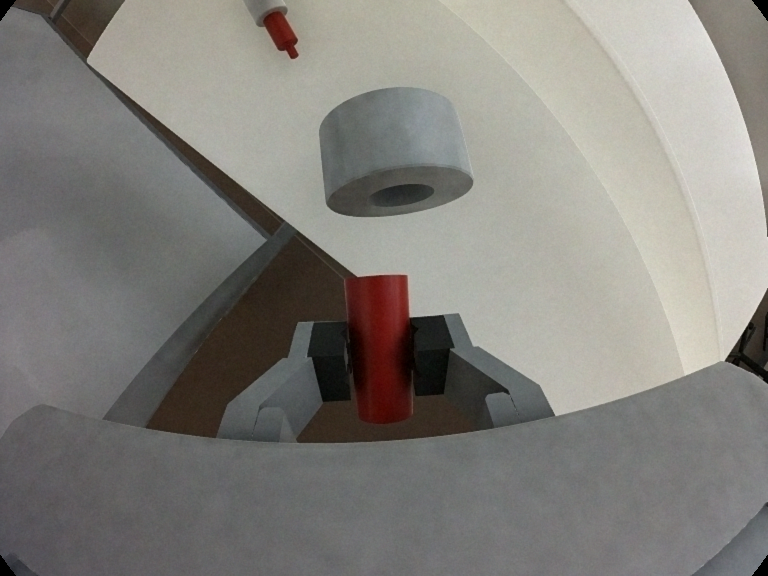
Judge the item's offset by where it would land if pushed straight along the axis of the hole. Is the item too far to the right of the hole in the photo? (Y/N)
N
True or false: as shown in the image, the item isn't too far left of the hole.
False
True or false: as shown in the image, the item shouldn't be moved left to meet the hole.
True
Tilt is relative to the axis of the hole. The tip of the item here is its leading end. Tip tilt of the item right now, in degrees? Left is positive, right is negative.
-4°
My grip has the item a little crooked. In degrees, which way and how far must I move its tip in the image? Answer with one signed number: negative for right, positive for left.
4°
